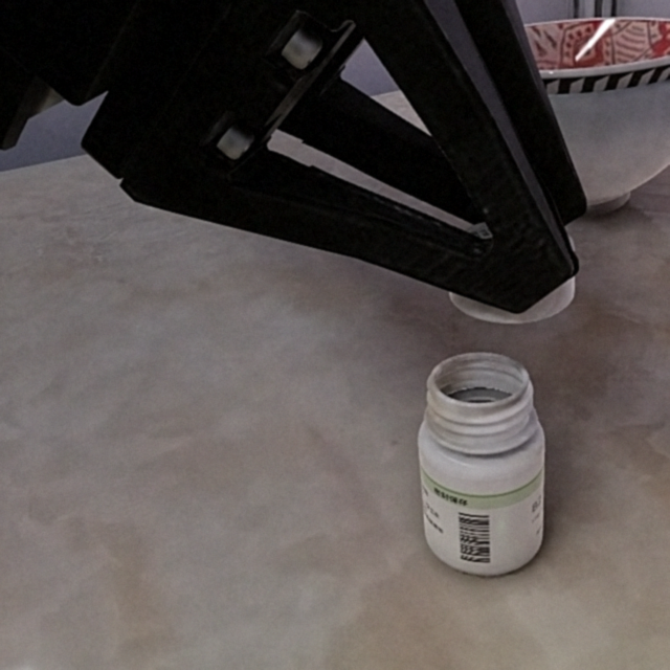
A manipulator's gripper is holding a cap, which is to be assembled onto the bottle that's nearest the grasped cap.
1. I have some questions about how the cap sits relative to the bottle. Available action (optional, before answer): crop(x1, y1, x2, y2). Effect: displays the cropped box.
crop(350, 180, 670, 500)
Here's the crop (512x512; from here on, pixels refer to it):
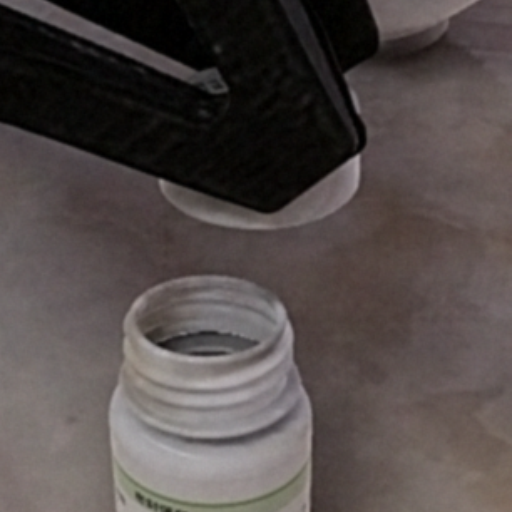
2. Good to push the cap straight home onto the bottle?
Not yet. Swing the cap's top 4° away from the camera, pivoting on its leading end. Shift the cap 7.3 mm left and 5.5 mm towards the camera. Then push it straight on.
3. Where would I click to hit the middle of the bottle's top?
[205, 315]
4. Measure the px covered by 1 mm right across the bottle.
7.3
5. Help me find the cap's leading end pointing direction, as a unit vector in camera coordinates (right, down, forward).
[0.12, 0.83, 0.54]
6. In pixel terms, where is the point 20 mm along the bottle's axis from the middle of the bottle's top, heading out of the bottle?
[201, 188]
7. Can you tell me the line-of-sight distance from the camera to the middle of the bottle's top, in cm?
17.6 cm
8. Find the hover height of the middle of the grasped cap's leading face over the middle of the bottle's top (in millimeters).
18.6 mm
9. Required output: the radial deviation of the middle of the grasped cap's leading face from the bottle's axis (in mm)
9.1 mm
